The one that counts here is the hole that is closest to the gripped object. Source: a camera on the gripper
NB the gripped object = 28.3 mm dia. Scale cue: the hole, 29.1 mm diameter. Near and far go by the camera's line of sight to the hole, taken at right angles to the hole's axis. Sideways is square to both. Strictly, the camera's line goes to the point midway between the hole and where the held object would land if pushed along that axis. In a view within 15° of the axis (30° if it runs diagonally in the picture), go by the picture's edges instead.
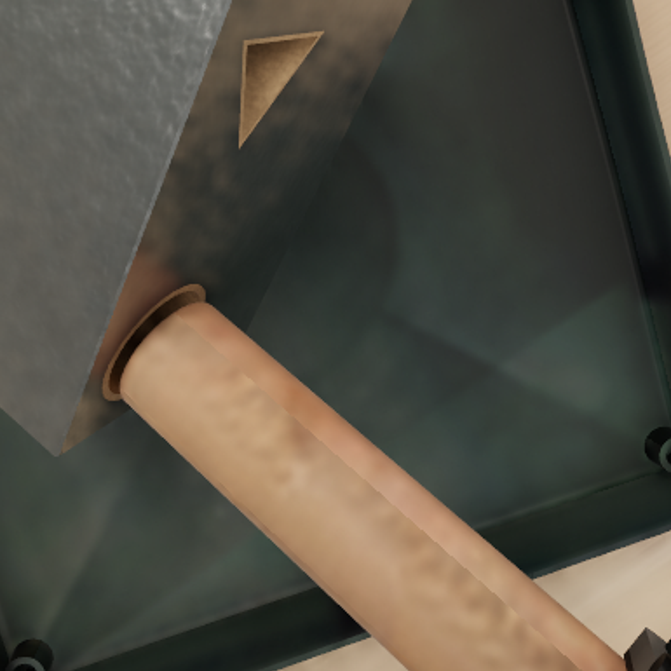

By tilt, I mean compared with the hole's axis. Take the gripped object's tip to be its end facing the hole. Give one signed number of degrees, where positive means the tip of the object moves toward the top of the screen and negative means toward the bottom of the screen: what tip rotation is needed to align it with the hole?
-2
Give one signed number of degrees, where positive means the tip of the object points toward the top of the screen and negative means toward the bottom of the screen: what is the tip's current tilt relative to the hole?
2
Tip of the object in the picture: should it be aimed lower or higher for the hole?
lower
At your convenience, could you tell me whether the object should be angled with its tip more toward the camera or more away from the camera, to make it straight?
Toward
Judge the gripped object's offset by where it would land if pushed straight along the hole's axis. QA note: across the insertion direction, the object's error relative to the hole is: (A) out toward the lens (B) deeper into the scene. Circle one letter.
A
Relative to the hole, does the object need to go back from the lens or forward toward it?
Back from the lens, 2.0 mm.
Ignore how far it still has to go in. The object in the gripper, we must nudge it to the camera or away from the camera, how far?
Away from the camera, 2.0 mm.
